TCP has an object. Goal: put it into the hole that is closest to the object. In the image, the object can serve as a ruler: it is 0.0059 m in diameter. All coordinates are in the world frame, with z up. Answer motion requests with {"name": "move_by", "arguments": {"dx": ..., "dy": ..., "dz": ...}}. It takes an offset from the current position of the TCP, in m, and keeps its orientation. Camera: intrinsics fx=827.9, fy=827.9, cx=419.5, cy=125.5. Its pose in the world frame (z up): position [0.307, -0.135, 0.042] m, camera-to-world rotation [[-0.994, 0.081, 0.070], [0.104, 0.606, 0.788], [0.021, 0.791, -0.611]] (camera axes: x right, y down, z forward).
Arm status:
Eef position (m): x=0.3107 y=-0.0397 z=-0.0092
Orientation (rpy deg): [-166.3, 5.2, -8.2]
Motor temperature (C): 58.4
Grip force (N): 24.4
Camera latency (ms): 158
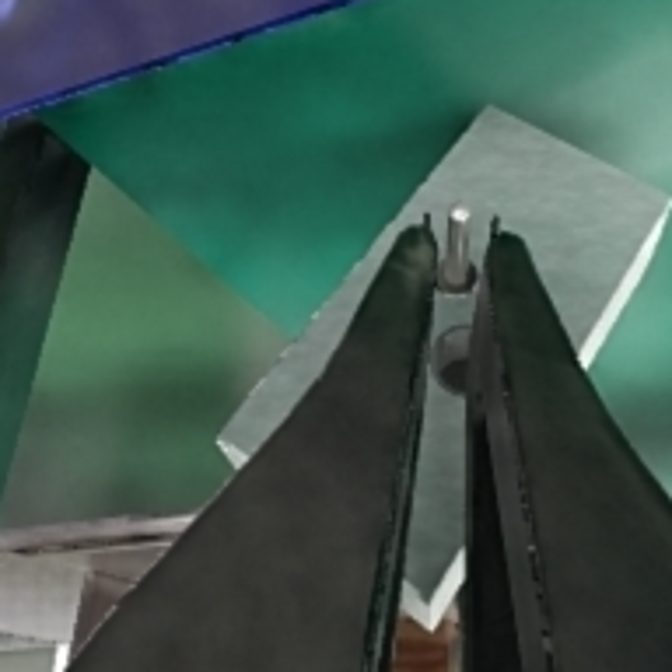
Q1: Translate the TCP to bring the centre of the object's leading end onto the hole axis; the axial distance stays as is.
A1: {"name": "move_by", "arguments": {"dx": -0.0021, "dy": 0.0002, "dz": 0.0021}}
